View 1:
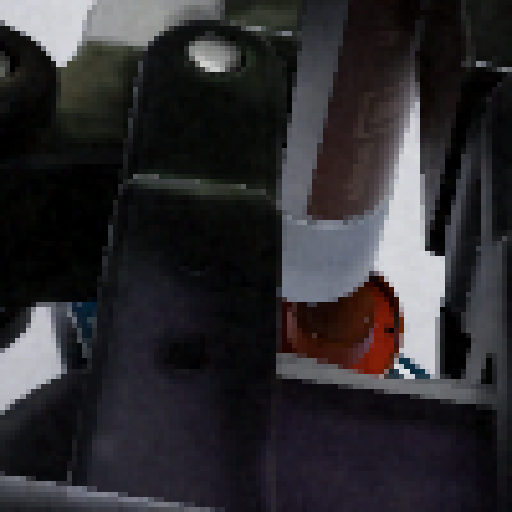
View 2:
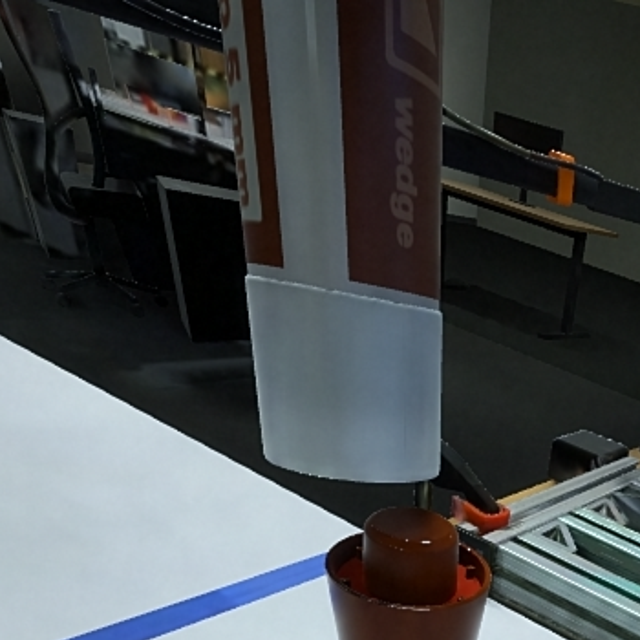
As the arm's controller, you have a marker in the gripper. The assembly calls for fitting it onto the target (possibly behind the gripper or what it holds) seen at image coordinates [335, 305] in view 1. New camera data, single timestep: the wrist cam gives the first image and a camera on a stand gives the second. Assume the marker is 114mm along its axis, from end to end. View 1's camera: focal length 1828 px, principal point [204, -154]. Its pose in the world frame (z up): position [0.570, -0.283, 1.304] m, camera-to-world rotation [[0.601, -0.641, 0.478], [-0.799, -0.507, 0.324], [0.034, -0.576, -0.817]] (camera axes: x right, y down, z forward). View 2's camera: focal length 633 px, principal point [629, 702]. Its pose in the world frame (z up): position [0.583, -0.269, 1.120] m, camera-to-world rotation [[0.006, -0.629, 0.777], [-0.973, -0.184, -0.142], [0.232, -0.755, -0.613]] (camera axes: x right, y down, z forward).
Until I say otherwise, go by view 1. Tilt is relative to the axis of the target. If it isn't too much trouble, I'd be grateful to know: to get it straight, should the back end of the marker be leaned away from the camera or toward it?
Toward
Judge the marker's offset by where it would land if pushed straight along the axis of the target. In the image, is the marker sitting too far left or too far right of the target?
Left
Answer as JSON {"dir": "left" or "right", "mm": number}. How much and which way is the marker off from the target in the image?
{"dir": "left", "mm": 5.4}
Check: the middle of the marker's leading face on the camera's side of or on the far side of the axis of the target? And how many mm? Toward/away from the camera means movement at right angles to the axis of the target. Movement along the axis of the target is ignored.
5.7 mm to the far side
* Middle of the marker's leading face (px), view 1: [305, 241]
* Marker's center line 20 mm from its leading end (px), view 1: [326, 144]
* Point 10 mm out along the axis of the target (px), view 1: [343, 274]
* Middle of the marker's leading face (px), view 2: [356, 464]
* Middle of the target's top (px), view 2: [412, 522]
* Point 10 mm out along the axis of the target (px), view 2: [414, 434]
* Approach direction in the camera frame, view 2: [-0.23, 0.76, 0.61]
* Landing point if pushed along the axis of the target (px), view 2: [357, 498]
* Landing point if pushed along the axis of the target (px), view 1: [303, 253]
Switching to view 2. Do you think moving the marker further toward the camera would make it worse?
No
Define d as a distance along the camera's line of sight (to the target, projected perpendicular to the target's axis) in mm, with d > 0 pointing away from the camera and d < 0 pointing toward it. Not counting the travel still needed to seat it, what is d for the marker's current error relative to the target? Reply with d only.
5.1
